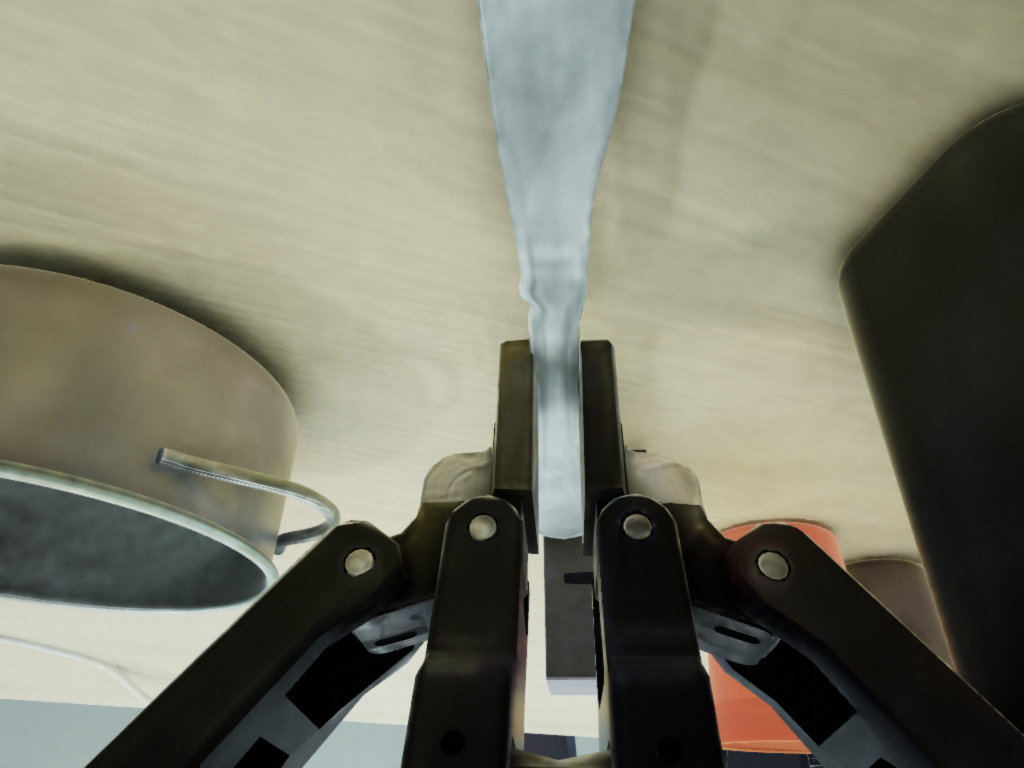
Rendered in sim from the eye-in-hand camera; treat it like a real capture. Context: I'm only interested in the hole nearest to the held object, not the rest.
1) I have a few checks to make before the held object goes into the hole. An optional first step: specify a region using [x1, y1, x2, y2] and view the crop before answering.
[450, 410, 660, 620]
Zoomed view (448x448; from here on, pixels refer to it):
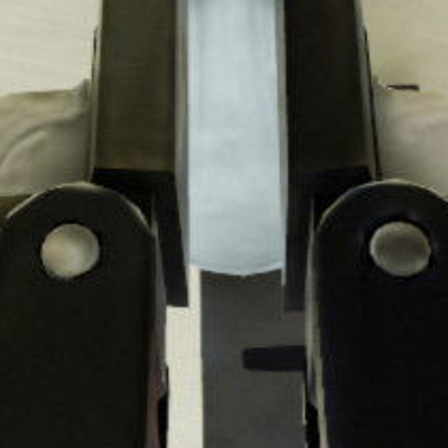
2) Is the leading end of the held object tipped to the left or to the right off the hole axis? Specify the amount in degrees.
0°
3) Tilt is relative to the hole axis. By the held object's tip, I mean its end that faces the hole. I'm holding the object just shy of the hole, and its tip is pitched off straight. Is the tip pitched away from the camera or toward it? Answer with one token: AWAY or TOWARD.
TOWARD
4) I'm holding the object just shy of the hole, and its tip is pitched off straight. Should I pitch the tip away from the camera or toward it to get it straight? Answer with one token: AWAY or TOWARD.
AWAY
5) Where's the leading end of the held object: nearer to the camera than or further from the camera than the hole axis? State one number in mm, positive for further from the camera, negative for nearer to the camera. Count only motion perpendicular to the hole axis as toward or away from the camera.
+9.8
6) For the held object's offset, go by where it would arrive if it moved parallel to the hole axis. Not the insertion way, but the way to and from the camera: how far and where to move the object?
9.8 mm closer to the camera
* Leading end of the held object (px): (241, 267)
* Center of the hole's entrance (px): (312, 358)
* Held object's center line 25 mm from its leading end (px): (239, 190)
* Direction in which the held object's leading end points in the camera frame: [0.08, 0.60, 0.80]
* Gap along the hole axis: 10.7 mm
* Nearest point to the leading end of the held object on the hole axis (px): (314, 336)
